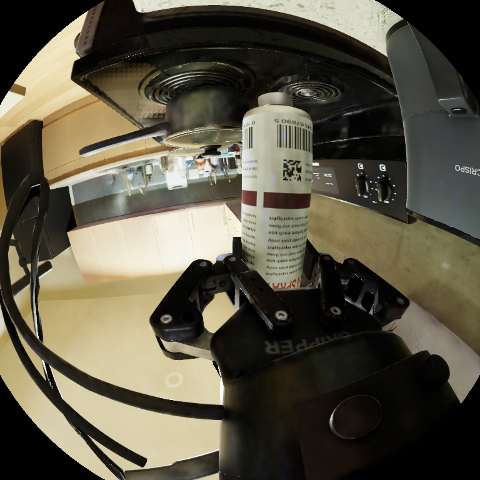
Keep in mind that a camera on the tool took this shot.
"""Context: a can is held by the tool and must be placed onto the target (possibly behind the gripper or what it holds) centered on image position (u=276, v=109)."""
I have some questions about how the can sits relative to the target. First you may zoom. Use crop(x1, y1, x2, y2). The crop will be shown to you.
crop(190, 90, 350, 250)
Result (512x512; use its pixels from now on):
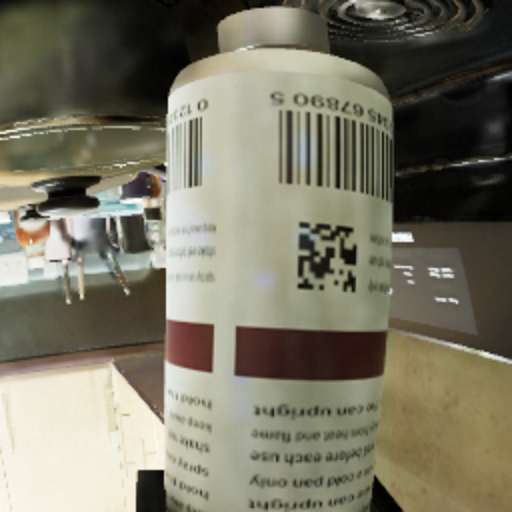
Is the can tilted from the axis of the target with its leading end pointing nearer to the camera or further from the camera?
Further
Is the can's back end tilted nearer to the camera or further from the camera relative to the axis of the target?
Nearer
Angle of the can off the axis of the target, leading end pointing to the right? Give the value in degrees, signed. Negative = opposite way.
4
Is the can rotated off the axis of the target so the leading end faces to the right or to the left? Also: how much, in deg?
Right, 4°
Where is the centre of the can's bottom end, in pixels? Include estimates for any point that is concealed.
[280, 84]
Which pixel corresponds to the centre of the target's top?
[275, 61]
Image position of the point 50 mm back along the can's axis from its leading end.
[278, 284]
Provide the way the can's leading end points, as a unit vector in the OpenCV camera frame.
[0.01, -0.95, -0.32]
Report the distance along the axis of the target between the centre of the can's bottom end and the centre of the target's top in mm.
5.4 mm
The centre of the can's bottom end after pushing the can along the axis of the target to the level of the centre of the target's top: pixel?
[277, 63]
